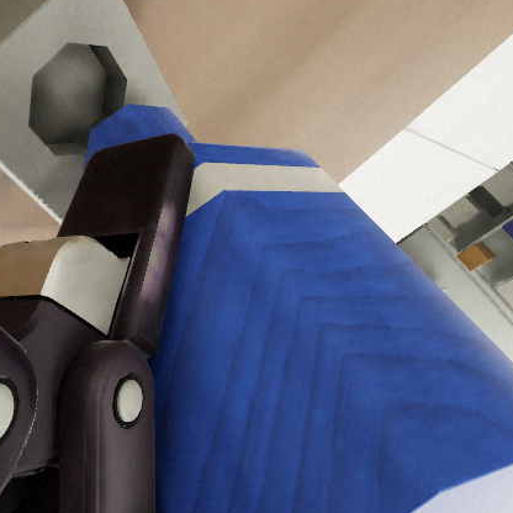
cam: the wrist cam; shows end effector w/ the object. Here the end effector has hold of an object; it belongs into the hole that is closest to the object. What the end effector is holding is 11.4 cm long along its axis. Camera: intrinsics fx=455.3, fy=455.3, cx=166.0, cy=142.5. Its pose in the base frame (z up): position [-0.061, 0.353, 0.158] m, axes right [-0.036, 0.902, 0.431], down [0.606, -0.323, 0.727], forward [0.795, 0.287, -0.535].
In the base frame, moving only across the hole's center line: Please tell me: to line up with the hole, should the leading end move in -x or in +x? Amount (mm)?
-x, 20.5 mm

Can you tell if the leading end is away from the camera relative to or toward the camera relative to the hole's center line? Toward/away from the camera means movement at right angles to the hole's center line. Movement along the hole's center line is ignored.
away

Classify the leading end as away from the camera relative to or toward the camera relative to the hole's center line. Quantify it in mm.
away, 21.6 mm

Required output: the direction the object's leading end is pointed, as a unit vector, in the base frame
[0.37, 0.09, -0.93]

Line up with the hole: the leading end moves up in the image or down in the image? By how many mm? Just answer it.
up, 7.9 mm

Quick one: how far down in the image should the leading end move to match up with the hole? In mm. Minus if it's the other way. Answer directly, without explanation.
-7.9

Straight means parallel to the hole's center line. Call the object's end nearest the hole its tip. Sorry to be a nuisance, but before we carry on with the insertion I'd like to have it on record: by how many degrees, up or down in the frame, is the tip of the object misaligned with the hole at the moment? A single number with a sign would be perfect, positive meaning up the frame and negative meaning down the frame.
+19°

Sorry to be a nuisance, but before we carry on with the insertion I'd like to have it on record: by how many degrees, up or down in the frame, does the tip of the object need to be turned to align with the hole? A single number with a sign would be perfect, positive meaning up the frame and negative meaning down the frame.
-19°

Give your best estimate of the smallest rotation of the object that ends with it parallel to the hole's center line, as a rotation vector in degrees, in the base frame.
[-24, -1, -9]

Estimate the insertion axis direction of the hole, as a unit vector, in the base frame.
[0.37, -0.35, -0.86]

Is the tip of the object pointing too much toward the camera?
No

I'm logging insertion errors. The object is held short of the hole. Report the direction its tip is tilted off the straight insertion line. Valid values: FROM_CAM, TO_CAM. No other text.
FROM_CAM

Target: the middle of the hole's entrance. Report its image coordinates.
(81, 101)

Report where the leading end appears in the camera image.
(137, 152)

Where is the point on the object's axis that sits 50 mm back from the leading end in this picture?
(195, 255)

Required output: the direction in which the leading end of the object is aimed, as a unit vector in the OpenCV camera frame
[-0.33, -0.48, 0.81]

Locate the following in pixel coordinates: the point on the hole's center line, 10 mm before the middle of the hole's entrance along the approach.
(101, 108)

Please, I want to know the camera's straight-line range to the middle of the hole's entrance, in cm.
14.4 cm

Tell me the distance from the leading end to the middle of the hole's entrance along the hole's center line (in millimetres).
9.9 mm

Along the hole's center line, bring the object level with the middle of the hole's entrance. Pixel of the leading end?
(118, 143)

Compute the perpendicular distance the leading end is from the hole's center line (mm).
23.0 mm

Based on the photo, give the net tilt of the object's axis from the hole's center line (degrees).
26°
